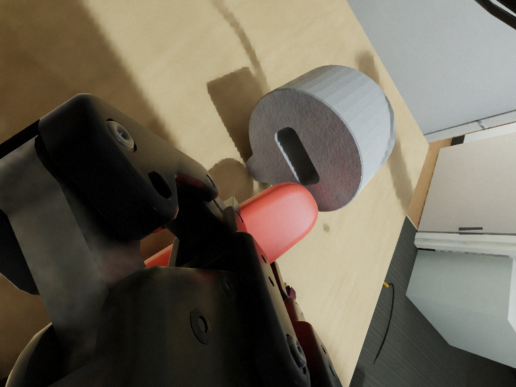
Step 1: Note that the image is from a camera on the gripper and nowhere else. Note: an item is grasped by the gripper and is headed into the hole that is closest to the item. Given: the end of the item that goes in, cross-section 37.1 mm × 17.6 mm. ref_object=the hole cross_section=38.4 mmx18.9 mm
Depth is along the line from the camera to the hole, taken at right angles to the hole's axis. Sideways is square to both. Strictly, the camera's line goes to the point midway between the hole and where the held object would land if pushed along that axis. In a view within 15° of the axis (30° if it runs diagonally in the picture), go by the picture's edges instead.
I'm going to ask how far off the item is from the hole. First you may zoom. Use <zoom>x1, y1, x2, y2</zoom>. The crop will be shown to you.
<zoom>230, 90, 400, 260</zoom>
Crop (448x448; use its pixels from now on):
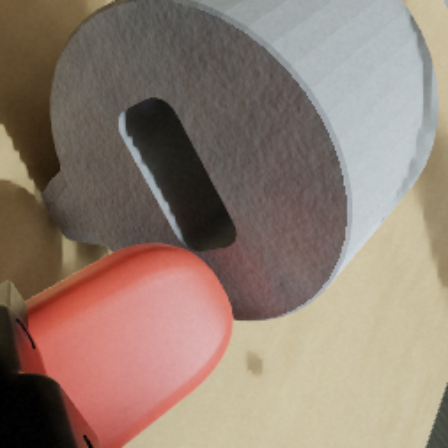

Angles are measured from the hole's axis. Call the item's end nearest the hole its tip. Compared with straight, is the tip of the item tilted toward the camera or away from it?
The tip is tilted 23° toward the camera.

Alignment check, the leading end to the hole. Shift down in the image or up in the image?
up
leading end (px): (210, 280)
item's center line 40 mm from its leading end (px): (65, 379)
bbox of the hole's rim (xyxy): [118, 99, 236, 251]
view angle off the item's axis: 74 degrees
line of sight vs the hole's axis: 48 degrees
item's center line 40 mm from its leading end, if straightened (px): (96, 393)
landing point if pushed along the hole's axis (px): (228, 263)
